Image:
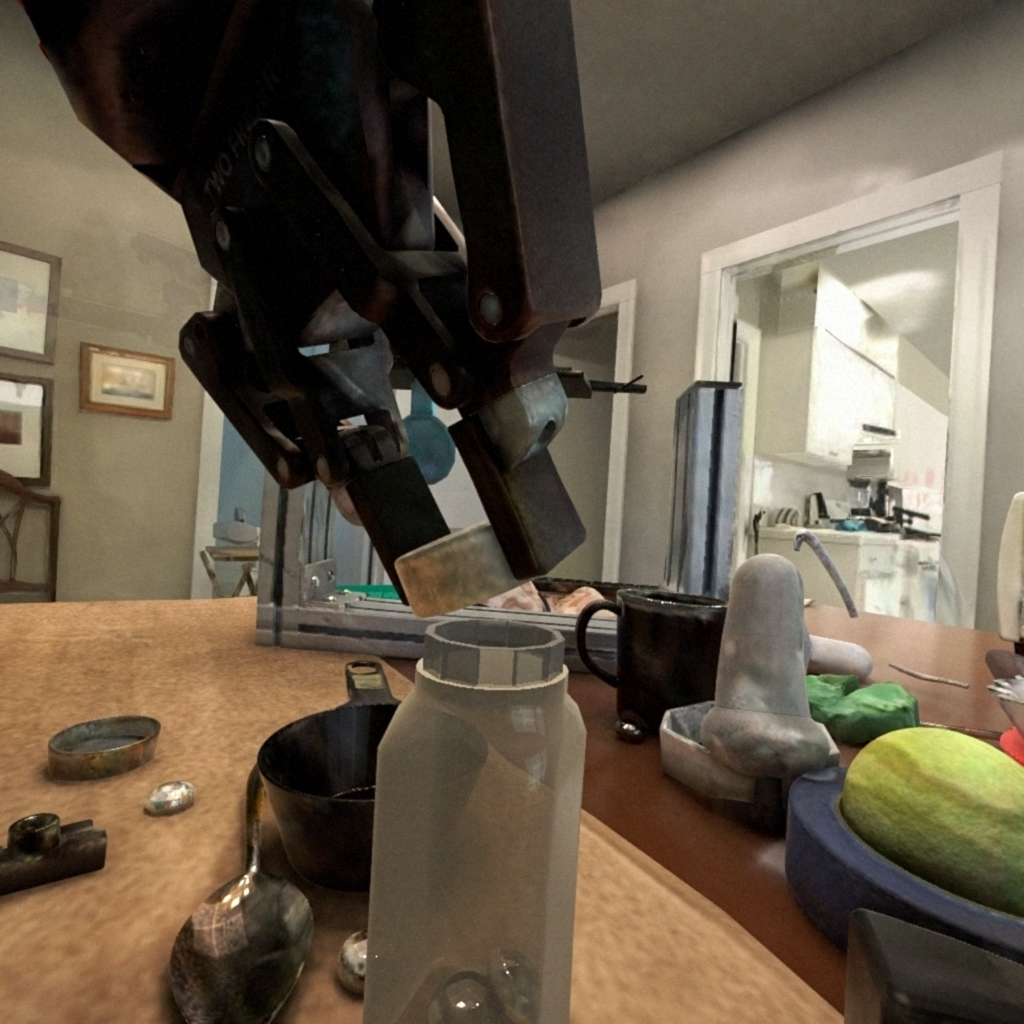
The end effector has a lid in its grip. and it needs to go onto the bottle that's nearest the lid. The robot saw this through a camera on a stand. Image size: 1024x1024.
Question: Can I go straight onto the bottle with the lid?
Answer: No. Swing the lid's rear end 25° right, pivoting on its leading end. Move the lid 1.5 mm right. Then guide it straight on.

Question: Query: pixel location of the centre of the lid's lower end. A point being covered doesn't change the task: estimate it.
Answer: (491, 586)

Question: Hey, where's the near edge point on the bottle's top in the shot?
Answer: (494, 649)

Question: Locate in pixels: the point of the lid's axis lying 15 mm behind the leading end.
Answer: (469, 531)

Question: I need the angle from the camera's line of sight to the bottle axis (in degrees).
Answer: 78°

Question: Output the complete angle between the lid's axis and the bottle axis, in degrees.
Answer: 25°
